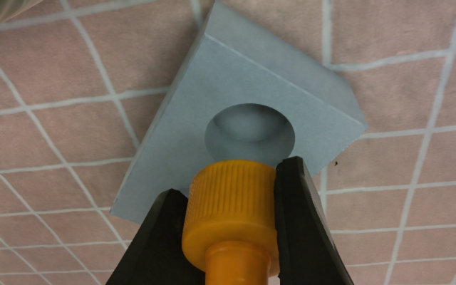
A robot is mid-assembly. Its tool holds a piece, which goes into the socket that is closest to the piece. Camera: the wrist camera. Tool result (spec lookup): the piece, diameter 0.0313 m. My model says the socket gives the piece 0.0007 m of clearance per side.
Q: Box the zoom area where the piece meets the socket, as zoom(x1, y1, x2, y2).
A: zoom(80, 15, 350, 285)
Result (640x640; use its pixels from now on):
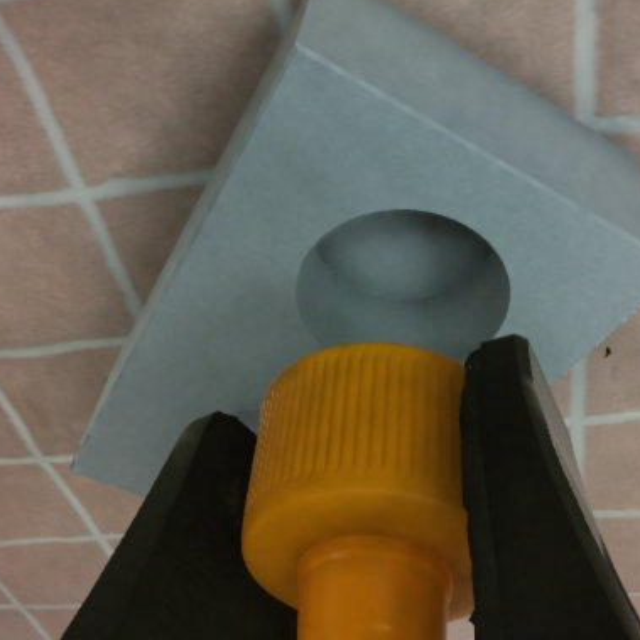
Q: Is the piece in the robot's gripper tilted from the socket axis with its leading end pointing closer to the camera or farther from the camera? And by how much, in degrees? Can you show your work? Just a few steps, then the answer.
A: If it were straight, the piece would be seen about 50° from end-on
It's seen about 51° from end-on
Its rear end leans 51 - 50 = 1° farther from the camera, so its leading end points closer to the camera
=> Closer, 1 degree
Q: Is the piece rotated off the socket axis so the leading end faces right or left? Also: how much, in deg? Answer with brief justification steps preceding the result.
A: Leading end at (382,426)
20 mm back along its center line: (372,572)
If it were straight, that would be at (376,570)
The difference has a component of 3.9 px left
At about 9.3 px/mm, that's 3.9 / 9.3 = 0.4 mm
Its rear end leans asin(0.4 / 20) = 1° that way, so its leading end points right
=> Right, 1 degree
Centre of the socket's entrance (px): (401,299)
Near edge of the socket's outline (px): (405,209)
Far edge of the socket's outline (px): (398,374)
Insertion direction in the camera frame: [0.07, -0.64, 0.76]
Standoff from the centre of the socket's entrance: 24.9 mm
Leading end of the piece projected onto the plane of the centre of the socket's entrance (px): (387,300)
